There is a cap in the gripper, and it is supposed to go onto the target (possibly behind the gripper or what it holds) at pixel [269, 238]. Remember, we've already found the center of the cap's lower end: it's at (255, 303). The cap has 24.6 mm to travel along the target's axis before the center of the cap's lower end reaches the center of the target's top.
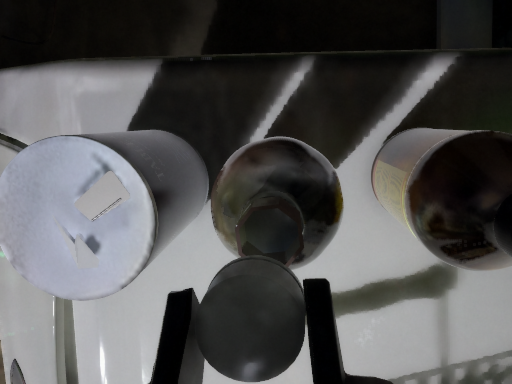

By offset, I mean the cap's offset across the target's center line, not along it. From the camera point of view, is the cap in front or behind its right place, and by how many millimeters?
Behind, 14.5 mm
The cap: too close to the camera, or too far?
Too far
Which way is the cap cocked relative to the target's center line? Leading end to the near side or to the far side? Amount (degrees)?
Far side, 4 degrees
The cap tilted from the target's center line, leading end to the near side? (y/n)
No
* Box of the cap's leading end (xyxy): [206, 255, 305, 351]
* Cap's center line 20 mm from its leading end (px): (250, 330)
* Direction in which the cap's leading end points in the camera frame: [0.08, -0.10, 0.99]
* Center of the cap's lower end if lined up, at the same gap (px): (264, 259)
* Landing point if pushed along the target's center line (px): (261, 275)
